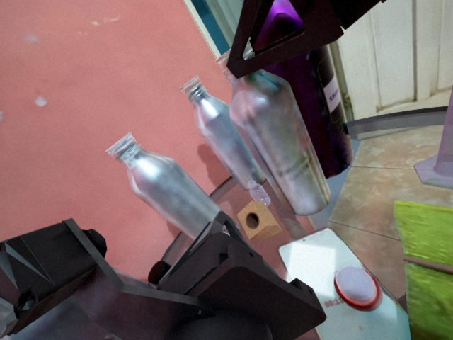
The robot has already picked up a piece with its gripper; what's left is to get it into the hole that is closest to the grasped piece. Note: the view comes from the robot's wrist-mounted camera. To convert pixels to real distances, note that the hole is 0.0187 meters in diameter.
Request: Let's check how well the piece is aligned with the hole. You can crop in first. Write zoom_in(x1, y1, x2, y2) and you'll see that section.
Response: zoom_in(180, 180, 280, 280)
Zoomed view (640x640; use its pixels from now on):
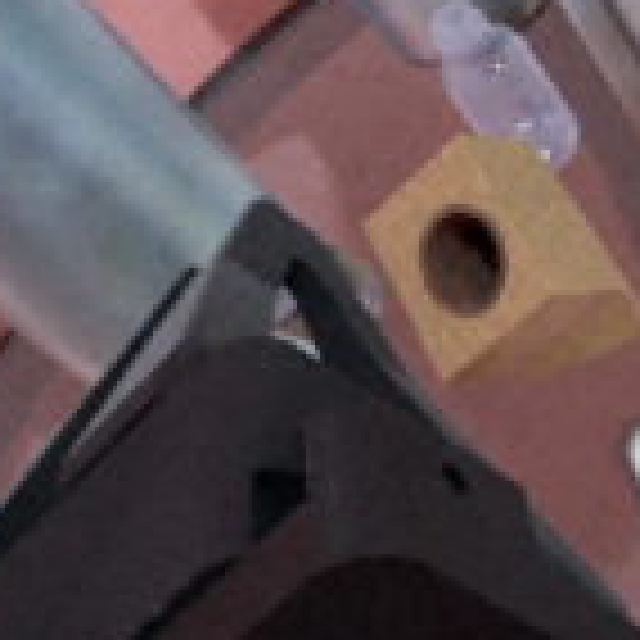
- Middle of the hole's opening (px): (461, 259)
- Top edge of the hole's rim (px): (457, 212)
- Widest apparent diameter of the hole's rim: 95 px
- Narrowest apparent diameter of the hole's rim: 73 px
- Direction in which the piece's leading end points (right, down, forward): [0.62, 0.43, 0.65]
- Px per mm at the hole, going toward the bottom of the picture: 5.1
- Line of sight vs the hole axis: 36°
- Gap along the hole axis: 35.4 mm
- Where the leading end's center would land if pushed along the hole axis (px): (458, 295)
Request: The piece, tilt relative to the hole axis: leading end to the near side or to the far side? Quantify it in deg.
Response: 5° to the far side
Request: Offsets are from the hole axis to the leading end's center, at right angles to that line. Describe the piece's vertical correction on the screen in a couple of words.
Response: Move it up
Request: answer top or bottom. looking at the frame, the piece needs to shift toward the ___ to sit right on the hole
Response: top
